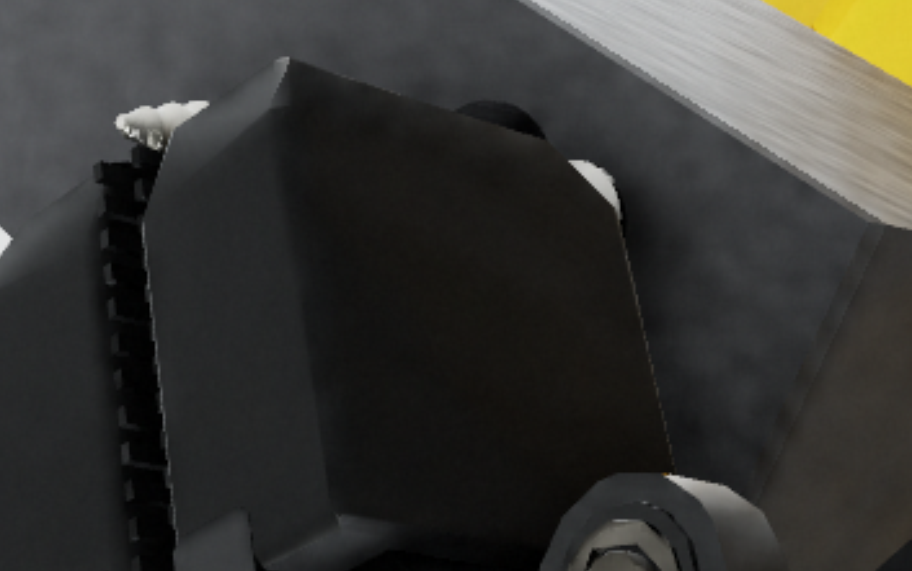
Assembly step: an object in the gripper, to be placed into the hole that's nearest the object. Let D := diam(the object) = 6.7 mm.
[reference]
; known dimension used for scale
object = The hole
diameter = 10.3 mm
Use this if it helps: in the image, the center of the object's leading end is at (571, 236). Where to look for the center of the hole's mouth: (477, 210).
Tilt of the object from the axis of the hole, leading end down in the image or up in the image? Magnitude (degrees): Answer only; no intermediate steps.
down, 3 degrees

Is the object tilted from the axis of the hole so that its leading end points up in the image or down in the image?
down

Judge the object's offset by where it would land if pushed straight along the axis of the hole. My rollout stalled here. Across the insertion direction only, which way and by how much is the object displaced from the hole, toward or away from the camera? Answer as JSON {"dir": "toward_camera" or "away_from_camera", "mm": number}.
{"dir": "toward_camera", "mm": 6}

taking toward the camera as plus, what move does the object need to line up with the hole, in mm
-6 mm
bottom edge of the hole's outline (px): (457, 321)
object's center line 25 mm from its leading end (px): (128, 123)
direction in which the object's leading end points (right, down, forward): [0.67, 0.21, 0.71]
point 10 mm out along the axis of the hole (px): (315, 181)

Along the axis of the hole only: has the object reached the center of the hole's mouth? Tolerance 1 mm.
yes
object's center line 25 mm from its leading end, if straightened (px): (118, 156)
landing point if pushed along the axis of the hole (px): (575, 237)
